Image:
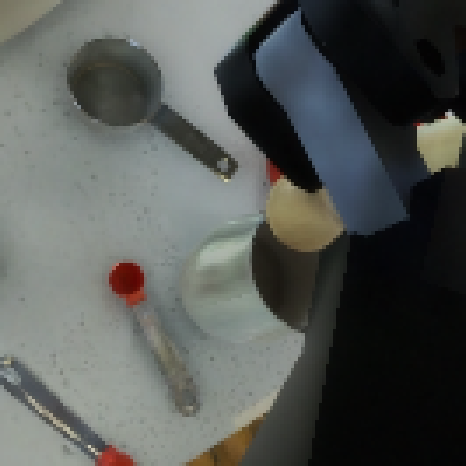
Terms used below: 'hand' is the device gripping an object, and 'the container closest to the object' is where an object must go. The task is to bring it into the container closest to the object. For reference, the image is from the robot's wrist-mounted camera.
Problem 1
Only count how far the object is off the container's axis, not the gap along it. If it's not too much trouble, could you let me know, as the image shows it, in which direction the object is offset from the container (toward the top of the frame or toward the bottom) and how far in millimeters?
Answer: Toward the top of the frame, 28.0 mm
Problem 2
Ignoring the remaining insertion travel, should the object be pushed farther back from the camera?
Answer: Yes.
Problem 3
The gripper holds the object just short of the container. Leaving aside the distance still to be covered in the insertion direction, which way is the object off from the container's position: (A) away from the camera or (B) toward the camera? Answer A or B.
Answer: B
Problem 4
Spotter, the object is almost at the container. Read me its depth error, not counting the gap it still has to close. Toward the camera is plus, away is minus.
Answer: +3.1 mm
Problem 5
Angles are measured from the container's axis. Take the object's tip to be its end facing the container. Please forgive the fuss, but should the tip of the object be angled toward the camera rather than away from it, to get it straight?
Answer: Yes
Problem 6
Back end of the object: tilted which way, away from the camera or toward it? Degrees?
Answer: Toward the camera, 5°
